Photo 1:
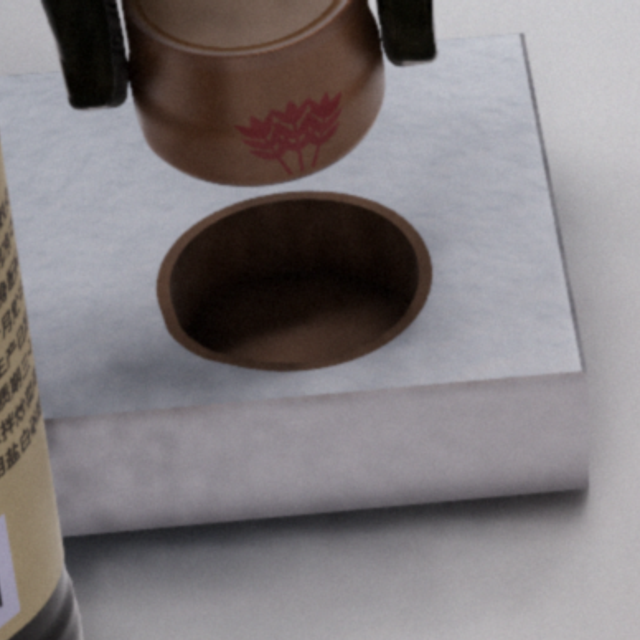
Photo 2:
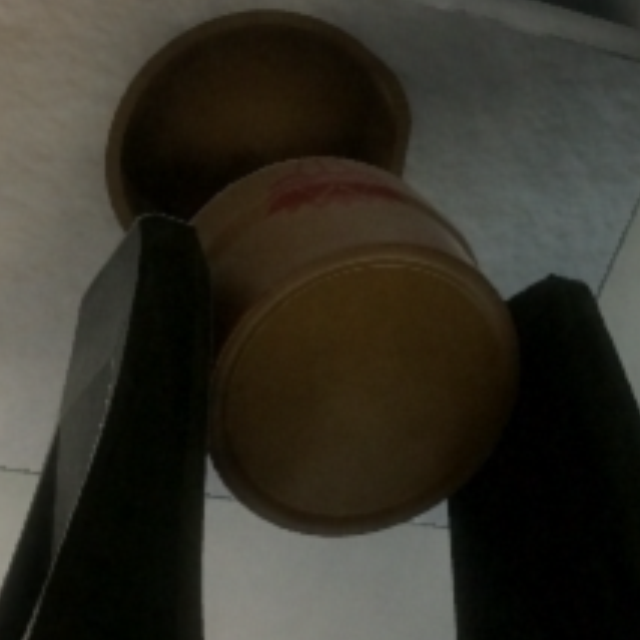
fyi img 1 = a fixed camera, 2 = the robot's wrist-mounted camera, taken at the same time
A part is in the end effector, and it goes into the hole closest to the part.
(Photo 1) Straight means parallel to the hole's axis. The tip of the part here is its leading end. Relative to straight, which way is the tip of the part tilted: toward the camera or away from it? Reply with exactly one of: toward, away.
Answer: away
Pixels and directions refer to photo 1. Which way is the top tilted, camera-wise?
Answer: Toward the camera.
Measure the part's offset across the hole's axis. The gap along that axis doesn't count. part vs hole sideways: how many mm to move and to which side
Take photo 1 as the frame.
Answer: 2.1 mm, right
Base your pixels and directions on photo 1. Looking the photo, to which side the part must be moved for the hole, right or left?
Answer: Right
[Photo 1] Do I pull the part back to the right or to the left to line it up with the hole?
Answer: right
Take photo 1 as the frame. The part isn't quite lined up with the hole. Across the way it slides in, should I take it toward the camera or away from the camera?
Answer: toward
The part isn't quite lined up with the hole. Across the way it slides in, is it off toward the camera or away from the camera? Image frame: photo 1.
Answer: away
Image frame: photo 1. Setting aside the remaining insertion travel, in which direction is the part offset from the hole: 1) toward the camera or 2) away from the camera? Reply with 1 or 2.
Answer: 2
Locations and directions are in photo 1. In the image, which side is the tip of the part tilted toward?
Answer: Right
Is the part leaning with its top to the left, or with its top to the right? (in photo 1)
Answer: Top to the left
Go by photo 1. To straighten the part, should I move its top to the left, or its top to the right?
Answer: Top to the right
